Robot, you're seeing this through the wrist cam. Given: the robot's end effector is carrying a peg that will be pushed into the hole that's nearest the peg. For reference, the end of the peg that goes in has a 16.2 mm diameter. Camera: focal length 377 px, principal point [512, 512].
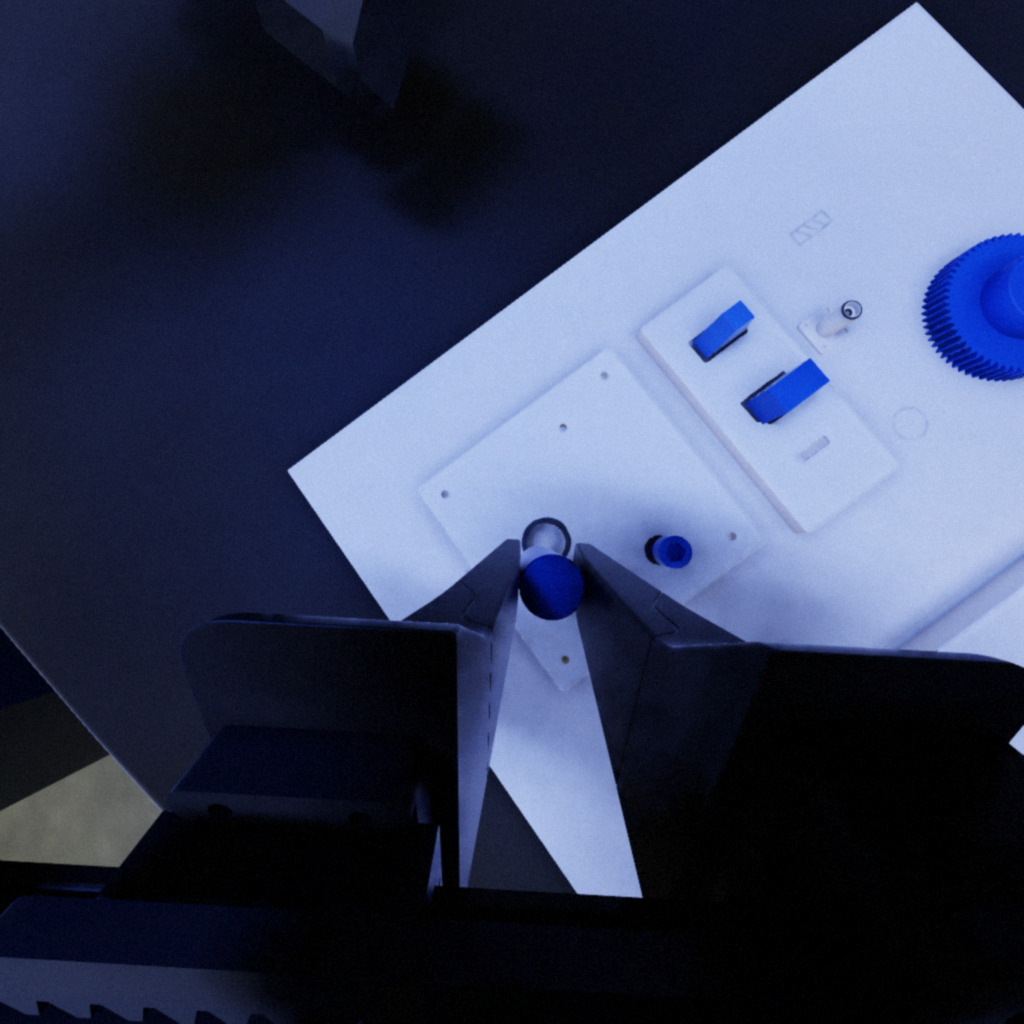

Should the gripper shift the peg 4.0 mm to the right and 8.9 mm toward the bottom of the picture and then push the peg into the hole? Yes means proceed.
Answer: No. That move goes the wrong way. Tilt the peg's rear end 3.0° to the left, pivoting on its leading end. Move the peg 4.0 mm to the right and 8.9 mm toward the top of the picture. Then push it straight in.
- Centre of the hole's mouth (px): [546, 542]
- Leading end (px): [538, 567]
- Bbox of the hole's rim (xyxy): [527, 523, 565, 561]
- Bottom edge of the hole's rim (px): [546, 562]
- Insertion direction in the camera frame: [0.05, 0.07, 1.00]
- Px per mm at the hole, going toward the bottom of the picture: 2.3
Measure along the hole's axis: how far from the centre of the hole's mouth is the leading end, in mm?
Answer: Hard to tell from nearly end-on: roughly 22 to 40 mm. A side view would settle it.
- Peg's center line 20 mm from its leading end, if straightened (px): [539, 572]
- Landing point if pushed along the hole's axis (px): [537, 562]
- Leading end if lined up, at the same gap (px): [548, 543]
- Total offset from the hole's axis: 9.8 mm
